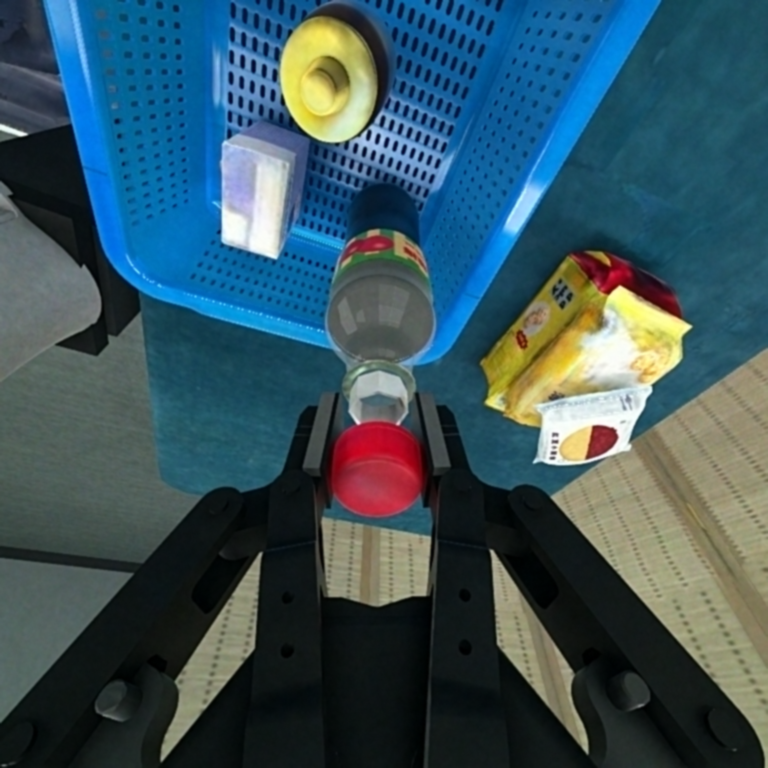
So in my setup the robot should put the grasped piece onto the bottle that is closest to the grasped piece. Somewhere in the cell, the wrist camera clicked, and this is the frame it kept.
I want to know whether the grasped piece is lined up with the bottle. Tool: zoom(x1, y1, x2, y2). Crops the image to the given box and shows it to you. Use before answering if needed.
zoom(310, 340, 500, 530)
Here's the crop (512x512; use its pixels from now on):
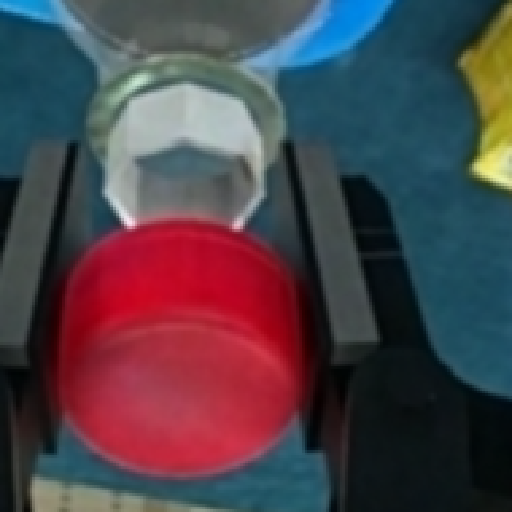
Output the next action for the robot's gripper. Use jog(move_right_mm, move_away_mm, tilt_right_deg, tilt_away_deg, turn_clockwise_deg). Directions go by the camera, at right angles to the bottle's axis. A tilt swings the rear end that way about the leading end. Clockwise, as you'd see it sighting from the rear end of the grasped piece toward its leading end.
jog(0.1, 7.1, -1, 13, 0)
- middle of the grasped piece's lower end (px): x=181, y=309
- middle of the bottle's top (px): x=184, y=193
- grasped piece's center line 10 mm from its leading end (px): x=180, y=365
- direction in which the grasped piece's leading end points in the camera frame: [-0.01, -0.52, 0.85]
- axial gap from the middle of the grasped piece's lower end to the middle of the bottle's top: 27 mm
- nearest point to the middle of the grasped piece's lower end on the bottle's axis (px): x=180, y=339
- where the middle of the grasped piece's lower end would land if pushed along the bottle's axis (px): x=184, y=163
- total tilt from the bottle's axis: 13°
